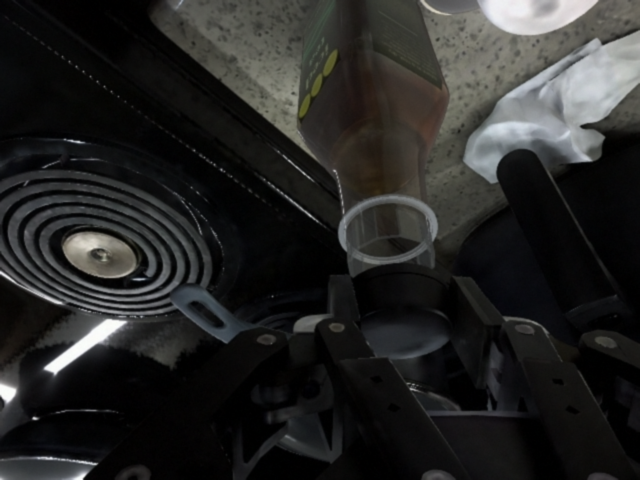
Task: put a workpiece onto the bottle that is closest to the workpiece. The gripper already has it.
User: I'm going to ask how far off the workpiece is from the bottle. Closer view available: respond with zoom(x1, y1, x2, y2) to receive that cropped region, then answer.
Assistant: zoom(320, 190, 480, 350)
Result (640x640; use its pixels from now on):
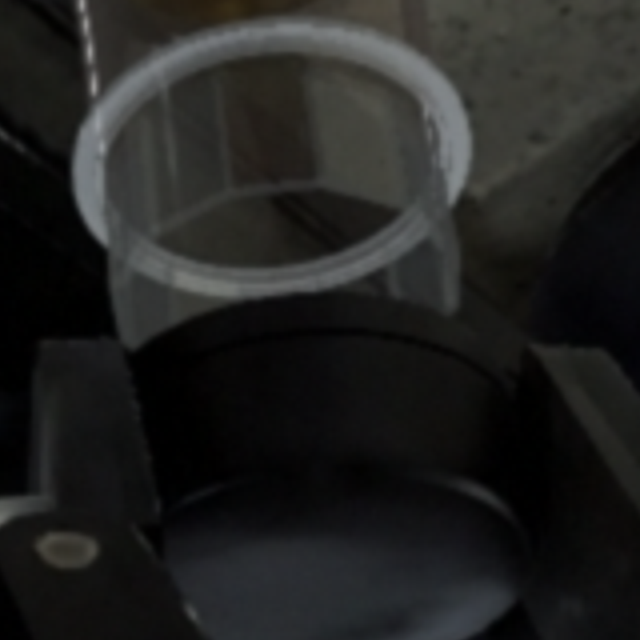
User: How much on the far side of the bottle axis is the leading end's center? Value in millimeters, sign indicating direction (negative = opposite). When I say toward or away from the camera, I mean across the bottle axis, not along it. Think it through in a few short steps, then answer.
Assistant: Leading end at [297, 412], bottle at [284, 297]
Gap along the axis ≈ 8.5 mm
Pushed straight on, it lands at [288, 340]
Its miss has a component of 43.2 px further from the camera
Scale that way ≈ 6.58 px/mm
Offset = 43.2 / 6.58 = 6.6 mm
=> 6.6
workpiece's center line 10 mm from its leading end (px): [310, 505]
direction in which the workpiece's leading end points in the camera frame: [-0.01, -0.75, 0.66]
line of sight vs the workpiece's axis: 56°
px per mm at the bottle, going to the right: 10.8
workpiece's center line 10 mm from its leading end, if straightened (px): [309, 503]
